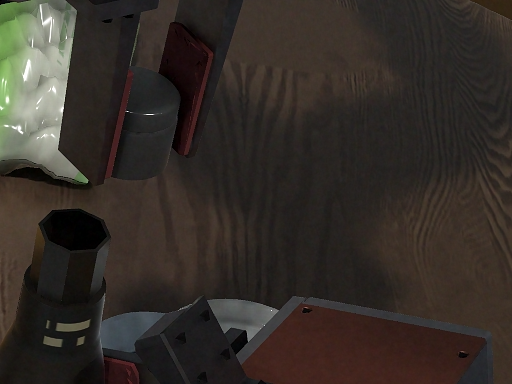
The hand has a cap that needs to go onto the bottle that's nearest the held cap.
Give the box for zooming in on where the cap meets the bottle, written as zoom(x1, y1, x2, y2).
zoom(0, 30, 260, 290)
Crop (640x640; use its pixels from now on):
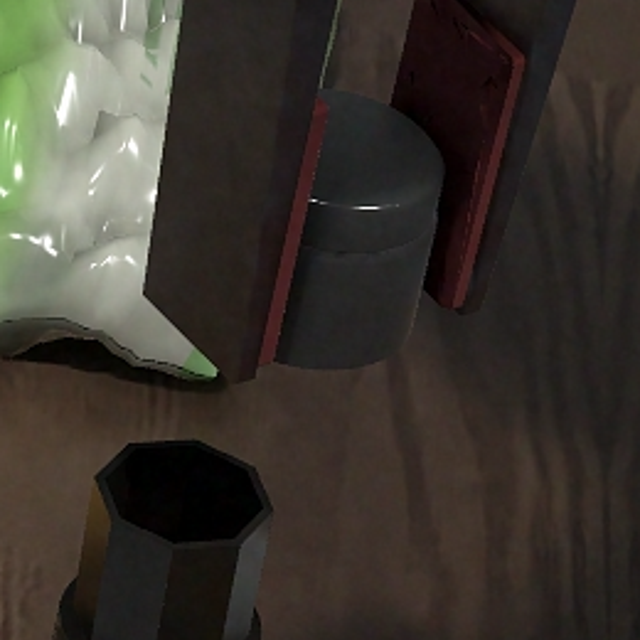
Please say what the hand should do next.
Move the cap 12 mm to the left and 9 mm toward the viewer. Then slide it straight on.
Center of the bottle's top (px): x=184, y=492
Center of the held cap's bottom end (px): x=303, y=302
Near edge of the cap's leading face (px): x=292, y=366
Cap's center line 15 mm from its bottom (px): x=322, y=215
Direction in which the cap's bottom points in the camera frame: [-0.22, 0.79, 0.57]
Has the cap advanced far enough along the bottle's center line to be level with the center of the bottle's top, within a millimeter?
No
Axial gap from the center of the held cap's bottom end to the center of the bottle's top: 30 mm
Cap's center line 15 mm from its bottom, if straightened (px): x=321, y=215
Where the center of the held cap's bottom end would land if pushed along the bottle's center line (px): x=270, y=470
